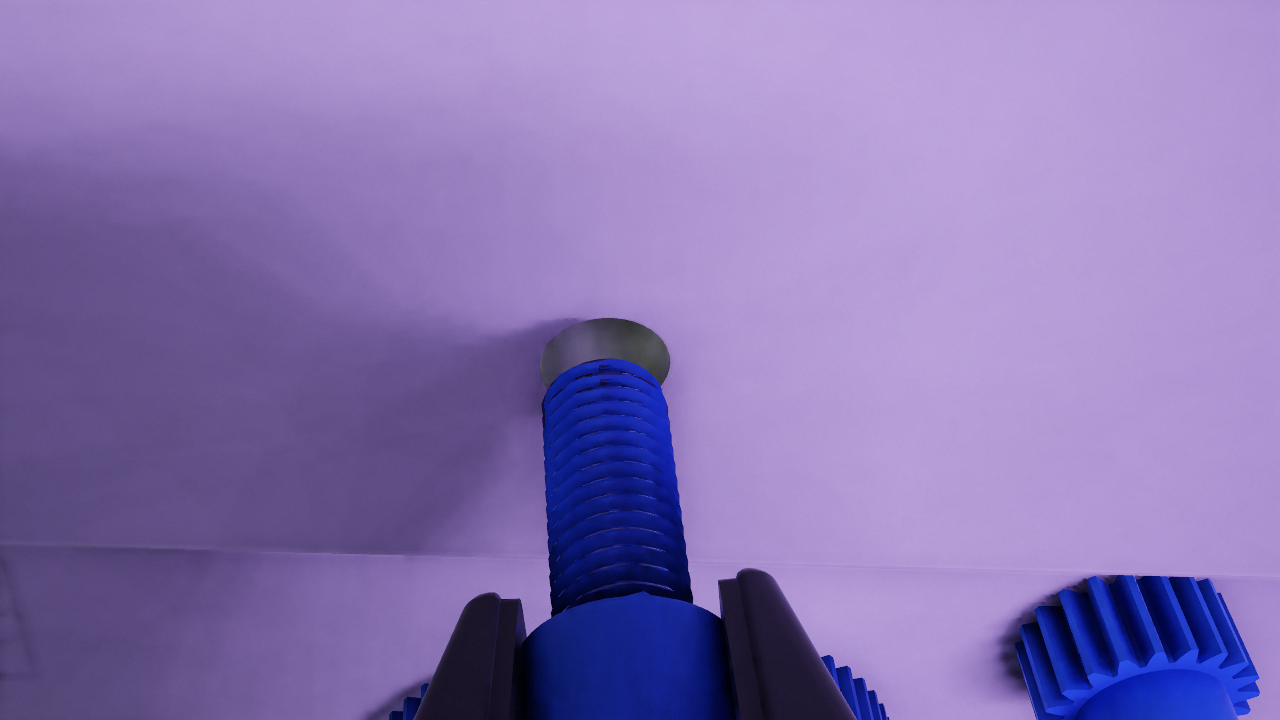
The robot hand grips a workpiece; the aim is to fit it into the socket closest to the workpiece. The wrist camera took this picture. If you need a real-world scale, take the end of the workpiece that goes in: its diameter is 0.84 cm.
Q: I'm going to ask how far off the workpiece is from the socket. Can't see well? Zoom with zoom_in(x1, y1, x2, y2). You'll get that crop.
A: zoom_in(250, 90, 880, 720)
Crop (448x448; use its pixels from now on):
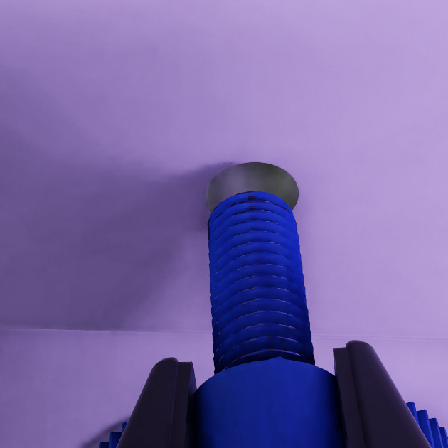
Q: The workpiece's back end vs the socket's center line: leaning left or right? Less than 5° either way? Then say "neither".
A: neither
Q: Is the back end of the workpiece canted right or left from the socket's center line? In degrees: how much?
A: right, 0.4°
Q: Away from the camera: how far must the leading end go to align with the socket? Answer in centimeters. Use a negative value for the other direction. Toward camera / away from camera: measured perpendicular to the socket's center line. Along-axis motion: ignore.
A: 0.19
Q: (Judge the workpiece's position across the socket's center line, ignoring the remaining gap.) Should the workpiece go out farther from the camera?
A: Yes
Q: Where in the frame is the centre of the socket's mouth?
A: (252, 197)
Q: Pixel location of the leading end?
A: (252, 223)
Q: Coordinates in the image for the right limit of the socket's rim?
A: (298, 193)
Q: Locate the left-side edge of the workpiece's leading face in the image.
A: (207, 226)
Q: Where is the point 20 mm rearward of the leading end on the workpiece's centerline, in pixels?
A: (268, 403)
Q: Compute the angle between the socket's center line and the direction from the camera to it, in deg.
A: 45.1°
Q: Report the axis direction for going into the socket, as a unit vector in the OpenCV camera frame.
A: [-0.08, -0.70, 0.71]
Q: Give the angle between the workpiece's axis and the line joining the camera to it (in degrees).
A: 46.0°
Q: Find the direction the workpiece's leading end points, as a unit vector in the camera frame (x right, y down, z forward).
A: [-0.08, -0.69, 0.72]
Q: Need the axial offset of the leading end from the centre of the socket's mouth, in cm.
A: 0.53 cm
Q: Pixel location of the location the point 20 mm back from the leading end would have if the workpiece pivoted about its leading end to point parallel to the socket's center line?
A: (266, 405)
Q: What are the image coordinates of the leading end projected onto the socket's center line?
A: (255, 236)
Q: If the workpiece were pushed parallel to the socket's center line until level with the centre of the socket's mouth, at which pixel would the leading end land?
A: (248, 183)
